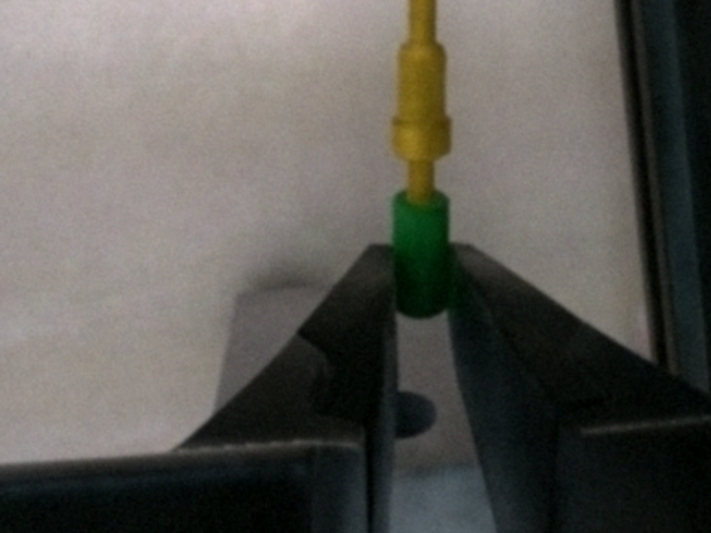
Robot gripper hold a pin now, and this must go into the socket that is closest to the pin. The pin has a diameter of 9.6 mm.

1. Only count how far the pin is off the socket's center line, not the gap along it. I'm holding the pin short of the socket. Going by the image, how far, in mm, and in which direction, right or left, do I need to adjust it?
4.2 mm, left

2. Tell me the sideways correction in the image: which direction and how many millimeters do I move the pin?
Left, 4.2 mm

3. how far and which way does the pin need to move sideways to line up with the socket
4.2 mm left

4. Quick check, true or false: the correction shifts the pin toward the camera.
True

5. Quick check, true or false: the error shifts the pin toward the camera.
False

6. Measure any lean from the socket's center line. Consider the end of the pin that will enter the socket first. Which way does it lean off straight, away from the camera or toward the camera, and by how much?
Away from the camera, 12.0°
